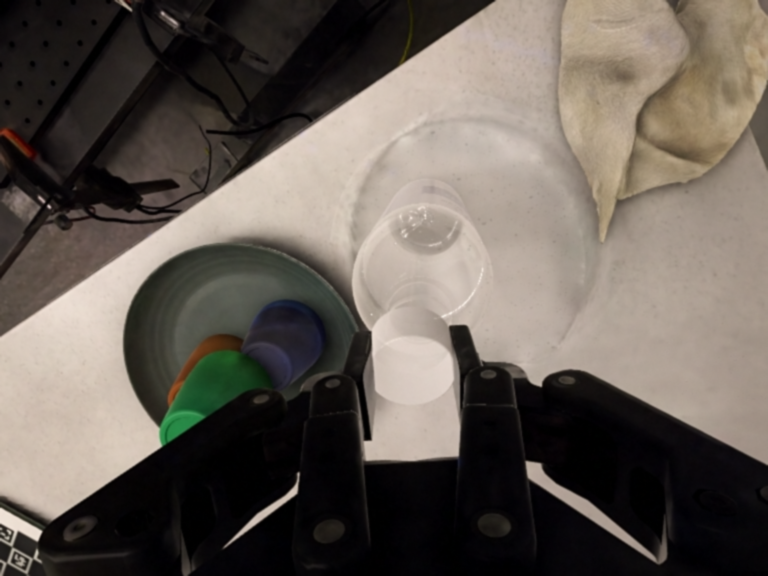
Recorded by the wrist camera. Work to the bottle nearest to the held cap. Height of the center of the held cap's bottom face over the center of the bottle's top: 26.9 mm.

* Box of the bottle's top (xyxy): [380, 277, 459, 352]
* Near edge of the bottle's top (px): (423, 277)
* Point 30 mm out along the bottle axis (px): (417, 345)
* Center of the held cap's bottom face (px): (410, 341)
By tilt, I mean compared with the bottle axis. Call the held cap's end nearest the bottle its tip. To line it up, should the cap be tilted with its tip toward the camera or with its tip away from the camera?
Tilt it 12.5° with its tip away from the camera.
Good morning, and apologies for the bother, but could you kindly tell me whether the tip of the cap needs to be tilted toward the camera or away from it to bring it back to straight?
Away
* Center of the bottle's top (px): (419, 316)
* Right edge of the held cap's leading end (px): (451, 343)
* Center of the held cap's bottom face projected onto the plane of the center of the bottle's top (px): (413, 315)
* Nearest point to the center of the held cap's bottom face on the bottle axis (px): (417, 341)
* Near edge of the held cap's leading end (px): (414, 306)
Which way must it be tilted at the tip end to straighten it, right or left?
right
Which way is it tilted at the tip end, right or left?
left
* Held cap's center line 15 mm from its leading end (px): (411, 367)
